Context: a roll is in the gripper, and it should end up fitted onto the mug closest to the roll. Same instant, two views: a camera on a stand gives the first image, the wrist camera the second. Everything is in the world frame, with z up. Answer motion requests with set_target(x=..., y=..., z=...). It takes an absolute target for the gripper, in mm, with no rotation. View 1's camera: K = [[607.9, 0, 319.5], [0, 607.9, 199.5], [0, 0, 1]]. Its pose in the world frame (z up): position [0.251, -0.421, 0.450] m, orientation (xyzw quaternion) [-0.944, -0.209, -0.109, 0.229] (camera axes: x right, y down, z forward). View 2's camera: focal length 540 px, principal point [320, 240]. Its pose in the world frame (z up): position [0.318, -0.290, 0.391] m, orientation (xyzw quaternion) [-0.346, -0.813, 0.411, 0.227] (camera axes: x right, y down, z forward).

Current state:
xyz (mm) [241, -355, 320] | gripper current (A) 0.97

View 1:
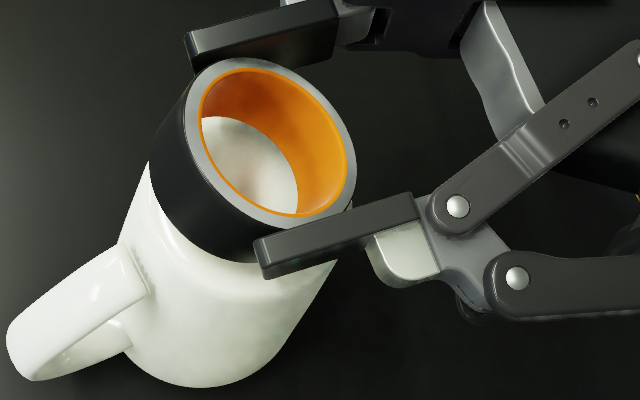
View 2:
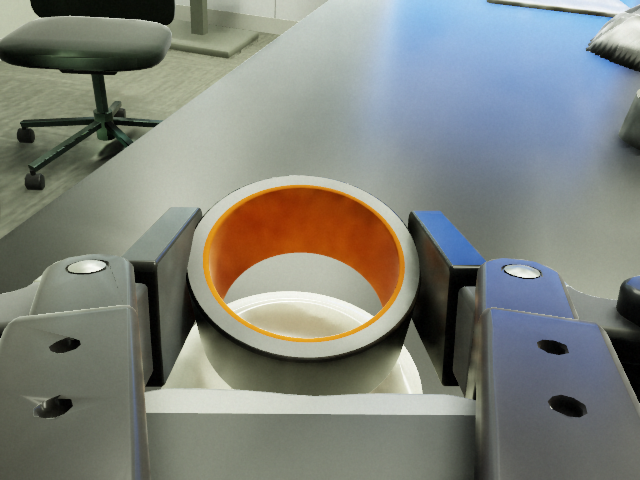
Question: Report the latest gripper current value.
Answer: 0.97 A
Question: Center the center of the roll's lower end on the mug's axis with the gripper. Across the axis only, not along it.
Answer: set_target(x=247, y=-351, z=320)
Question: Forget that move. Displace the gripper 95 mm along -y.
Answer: set_target(x=241, y=-450, z=320)
